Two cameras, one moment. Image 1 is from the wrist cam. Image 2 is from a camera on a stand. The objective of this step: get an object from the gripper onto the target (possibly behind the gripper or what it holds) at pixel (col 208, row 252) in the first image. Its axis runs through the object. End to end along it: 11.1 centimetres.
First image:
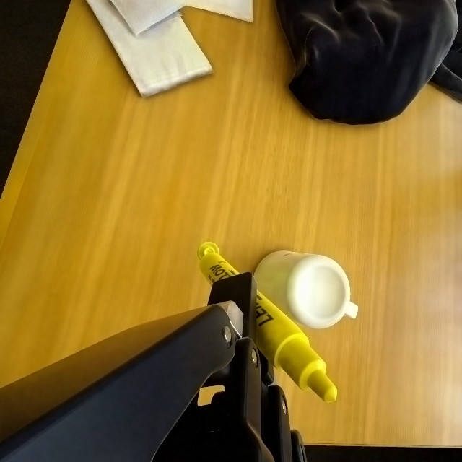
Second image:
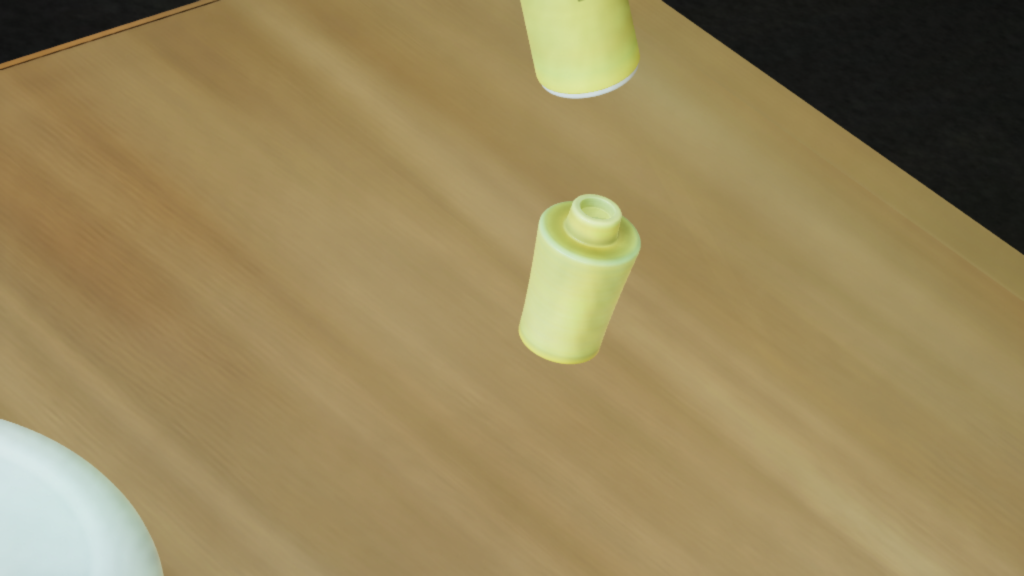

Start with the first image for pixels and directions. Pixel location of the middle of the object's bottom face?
(210, 264)

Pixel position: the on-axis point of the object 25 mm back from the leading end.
(223, 278)

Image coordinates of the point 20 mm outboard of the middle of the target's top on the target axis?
(211, 251)

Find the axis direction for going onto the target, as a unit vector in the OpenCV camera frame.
[-0.21, 0.14, 0.97]

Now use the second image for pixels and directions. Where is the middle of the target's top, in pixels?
(595, 216)

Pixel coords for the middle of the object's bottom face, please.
(589, 71)

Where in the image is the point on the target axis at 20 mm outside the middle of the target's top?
(622, 124)

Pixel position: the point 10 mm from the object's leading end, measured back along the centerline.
(579, 23)

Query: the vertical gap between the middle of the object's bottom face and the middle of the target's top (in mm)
24.9 mm

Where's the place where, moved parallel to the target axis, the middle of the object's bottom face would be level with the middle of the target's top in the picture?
(556, 186)

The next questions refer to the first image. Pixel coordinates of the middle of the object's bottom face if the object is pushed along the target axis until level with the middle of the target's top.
(206, 264)

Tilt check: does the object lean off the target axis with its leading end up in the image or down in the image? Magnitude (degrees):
up, 20 degrees

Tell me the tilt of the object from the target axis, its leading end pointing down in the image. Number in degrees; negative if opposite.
-20

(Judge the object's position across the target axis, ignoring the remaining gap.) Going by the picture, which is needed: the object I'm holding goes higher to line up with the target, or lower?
higher

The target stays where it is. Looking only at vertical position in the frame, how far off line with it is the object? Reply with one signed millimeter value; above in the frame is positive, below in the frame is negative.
-9.7 mm
